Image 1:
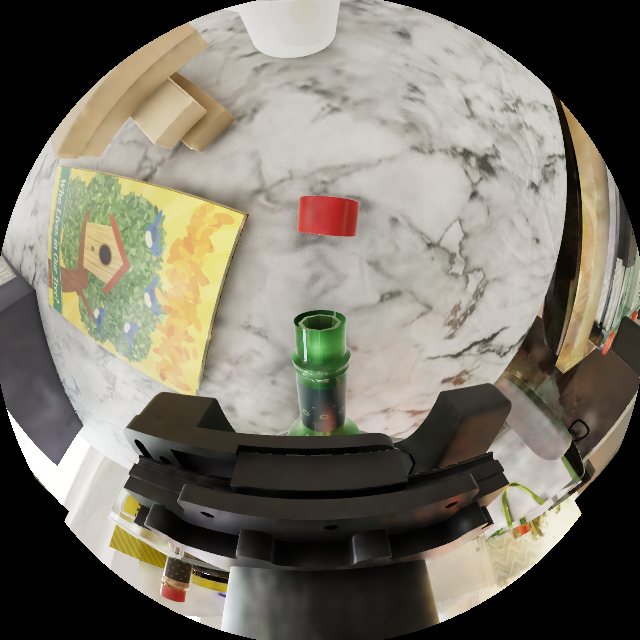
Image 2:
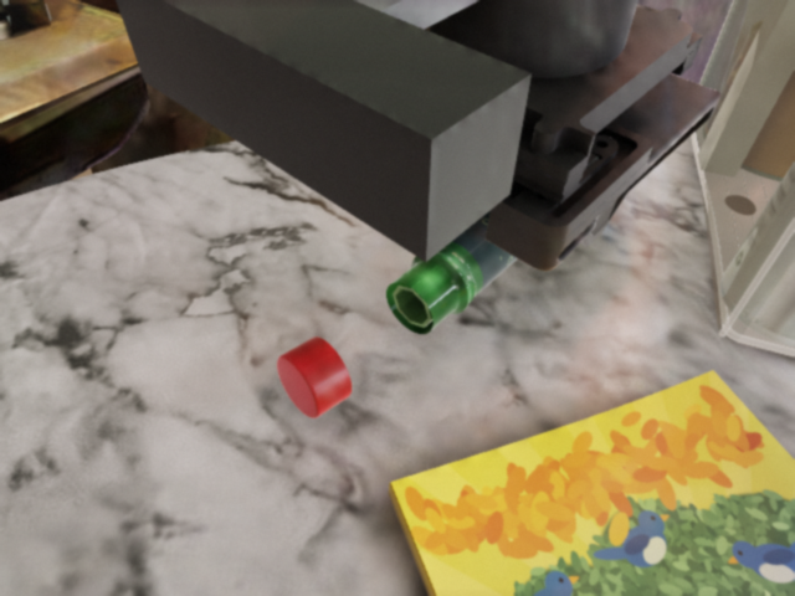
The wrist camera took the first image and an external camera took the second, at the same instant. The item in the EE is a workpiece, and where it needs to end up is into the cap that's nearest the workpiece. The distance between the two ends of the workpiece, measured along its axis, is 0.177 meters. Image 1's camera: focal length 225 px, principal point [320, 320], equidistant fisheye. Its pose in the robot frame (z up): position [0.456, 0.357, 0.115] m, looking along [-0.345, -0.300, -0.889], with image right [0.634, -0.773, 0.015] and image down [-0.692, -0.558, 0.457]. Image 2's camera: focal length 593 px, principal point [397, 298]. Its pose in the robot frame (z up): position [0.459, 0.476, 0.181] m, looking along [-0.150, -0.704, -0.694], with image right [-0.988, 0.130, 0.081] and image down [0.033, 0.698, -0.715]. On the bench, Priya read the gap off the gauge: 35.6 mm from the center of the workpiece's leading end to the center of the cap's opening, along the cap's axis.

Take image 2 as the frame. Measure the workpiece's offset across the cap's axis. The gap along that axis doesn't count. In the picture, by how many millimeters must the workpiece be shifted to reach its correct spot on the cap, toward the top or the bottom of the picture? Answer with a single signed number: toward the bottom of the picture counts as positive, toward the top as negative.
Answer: +3.3 mm

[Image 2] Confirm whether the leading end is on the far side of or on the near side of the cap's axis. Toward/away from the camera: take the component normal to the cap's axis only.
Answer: near side

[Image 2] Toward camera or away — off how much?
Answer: 5.0 mm toward the camera.

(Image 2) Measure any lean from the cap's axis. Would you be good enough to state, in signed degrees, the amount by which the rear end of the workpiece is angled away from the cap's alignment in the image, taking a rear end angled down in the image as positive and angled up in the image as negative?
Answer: -8°

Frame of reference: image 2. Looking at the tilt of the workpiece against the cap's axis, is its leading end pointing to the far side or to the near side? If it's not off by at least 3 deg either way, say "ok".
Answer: ok
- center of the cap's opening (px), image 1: [326, 232]
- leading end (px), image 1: [319, 319]
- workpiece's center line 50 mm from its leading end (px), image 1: [322, 404]
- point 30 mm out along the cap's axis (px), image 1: [320, 301]
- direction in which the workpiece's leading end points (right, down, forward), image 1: [-0.03, -0.92, -0.39]
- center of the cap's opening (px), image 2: [330, 367]
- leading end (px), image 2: [409, 308]
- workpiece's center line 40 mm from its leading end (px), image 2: [474, 253]
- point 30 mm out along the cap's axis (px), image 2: [396, 327]
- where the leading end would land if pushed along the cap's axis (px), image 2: [330, 355]
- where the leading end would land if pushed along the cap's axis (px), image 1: [327, 233]

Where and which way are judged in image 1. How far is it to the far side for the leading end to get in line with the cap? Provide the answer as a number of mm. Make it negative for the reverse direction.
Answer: 5.9

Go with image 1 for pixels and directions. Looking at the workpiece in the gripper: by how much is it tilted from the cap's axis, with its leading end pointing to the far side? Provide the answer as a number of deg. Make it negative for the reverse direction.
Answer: 4

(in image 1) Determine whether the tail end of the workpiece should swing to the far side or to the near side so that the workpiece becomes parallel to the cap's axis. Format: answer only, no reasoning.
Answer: far side
